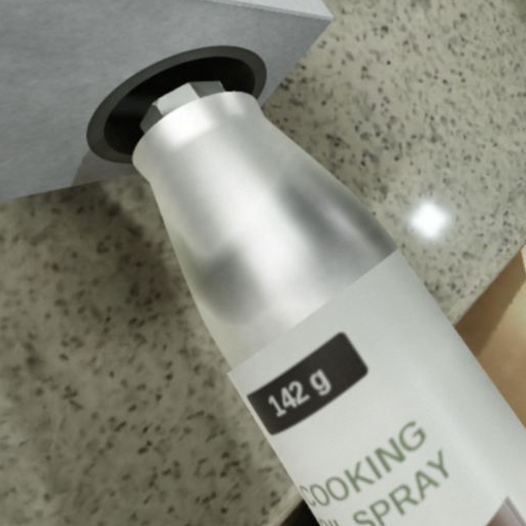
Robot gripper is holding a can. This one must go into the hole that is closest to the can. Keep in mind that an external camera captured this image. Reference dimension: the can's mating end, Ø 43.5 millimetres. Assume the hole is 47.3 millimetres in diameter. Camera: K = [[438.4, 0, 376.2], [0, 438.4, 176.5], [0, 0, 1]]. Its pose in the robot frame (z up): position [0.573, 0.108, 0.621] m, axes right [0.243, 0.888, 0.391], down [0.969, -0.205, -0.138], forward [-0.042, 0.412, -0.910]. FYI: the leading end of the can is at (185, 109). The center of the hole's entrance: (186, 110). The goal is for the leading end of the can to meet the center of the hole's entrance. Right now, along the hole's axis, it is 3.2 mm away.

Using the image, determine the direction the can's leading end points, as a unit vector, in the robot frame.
[-0.93, -0.29, -0.24]

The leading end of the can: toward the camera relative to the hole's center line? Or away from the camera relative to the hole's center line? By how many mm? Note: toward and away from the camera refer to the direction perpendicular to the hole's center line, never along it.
toward, 7 mm

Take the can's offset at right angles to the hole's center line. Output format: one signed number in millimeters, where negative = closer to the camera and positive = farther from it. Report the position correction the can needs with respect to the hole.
7

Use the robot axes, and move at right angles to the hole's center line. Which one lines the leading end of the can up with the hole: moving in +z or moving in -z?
-z

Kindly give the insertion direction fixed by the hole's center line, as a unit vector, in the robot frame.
[-0.93, -0.28, -0.23]

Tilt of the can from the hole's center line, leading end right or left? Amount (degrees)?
left, 1°

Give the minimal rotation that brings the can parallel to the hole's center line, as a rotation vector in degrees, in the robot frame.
[0, 0, -1]

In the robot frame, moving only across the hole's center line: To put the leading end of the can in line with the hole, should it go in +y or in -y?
+y
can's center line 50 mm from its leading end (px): (281, 253)
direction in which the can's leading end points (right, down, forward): [-0.58, -0.80, 0.14]
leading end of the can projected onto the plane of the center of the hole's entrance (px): (180, 100)
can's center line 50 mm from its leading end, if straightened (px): (277, 255)
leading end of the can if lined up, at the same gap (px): (191, 118)
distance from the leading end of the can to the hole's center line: 7 mm
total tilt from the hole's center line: 1°
